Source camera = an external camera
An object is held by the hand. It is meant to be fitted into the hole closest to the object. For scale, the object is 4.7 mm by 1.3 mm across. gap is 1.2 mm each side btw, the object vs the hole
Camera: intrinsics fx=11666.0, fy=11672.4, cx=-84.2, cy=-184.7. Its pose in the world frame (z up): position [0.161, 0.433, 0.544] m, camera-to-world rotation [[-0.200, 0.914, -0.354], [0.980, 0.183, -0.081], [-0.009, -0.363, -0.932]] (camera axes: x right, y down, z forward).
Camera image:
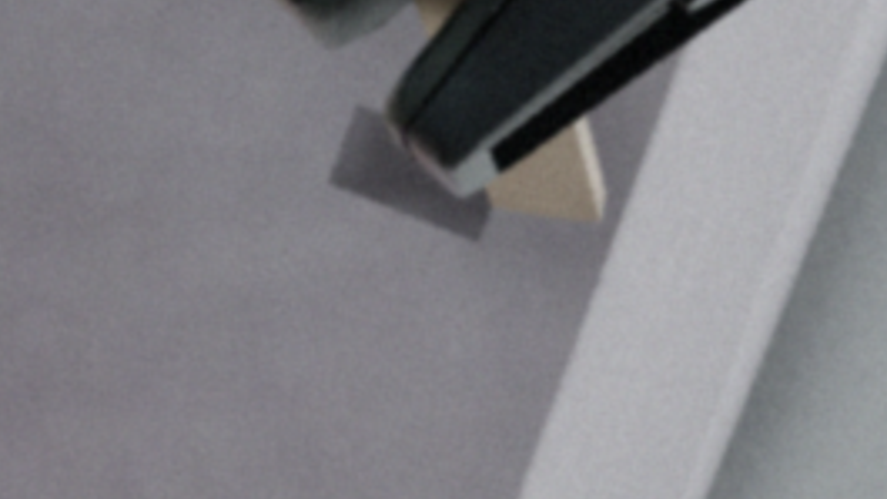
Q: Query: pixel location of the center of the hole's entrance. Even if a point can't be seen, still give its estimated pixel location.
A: x=417, y=172
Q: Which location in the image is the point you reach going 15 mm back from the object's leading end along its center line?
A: x=539, y=171
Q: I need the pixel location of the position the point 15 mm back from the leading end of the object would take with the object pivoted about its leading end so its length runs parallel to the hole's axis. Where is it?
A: x=480, y=227
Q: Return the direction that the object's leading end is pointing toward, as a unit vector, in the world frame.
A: [-0.26, 0.02, -0.97]
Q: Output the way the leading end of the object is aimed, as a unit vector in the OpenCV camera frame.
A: [0.08, 0.12, 0.99]
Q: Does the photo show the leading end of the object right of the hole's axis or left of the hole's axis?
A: Right
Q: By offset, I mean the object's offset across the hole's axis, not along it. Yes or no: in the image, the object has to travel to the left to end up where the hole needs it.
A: Yes
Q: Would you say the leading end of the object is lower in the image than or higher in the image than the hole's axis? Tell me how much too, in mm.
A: 0.7 mm lower
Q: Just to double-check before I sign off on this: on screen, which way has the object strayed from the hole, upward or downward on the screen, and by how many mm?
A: Downward, 0.7 mm
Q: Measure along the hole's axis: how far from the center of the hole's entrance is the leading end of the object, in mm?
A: Hard to tell when looking along the axis: about 0 to 43 mm. A side view would help.
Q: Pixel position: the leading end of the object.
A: x=549, y=201
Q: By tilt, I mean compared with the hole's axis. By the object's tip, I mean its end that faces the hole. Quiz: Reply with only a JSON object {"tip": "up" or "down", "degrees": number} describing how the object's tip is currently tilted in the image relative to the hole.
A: {"tip": "down", "degrees": 9}
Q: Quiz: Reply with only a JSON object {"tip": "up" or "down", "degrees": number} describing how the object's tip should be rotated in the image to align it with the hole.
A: {"tip": "up", "degrees": 9}
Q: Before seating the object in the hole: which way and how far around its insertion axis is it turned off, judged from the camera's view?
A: counterclockwise 13°
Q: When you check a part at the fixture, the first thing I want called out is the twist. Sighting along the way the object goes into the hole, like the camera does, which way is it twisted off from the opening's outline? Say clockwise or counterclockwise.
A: counterclockwise
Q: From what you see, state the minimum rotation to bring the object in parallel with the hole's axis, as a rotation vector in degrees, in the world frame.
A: [8, 10, -2]
